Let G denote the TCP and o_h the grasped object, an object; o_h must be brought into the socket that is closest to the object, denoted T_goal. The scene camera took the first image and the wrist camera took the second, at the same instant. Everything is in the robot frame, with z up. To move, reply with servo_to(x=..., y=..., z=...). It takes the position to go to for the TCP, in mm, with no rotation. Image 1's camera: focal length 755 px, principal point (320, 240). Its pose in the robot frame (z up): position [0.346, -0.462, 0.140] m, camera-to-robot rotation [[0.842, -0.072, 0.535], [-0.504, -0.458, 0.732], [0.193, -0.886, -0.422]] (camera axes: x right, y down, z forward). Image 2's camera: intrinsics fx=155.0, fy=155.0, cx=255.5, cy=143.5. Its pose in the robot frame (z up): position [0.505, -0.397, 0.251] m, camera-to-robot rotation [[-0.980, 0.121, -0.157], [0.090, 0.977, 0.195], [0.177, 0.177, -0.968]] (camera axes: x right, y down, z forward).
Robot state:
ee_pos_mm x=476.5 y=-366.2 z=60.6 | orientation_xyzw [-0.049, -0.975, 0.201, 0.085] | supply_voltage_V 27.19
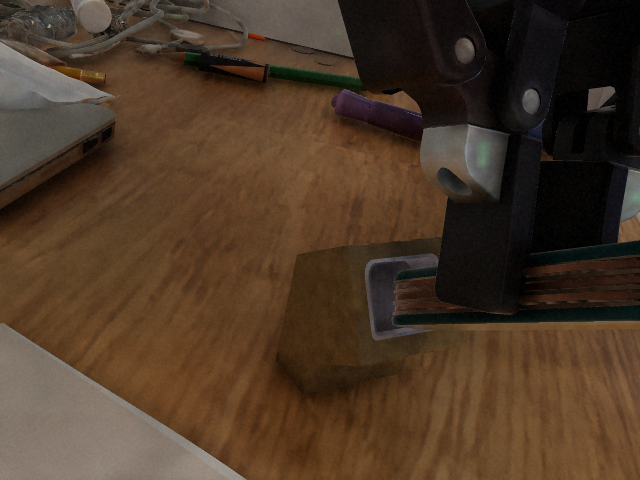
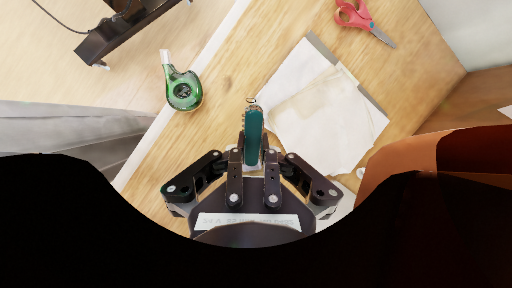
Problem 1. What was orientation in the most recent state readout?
[-0.049, -0.975, 0.201, 0.085]
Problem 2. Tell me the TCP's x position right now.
476.5
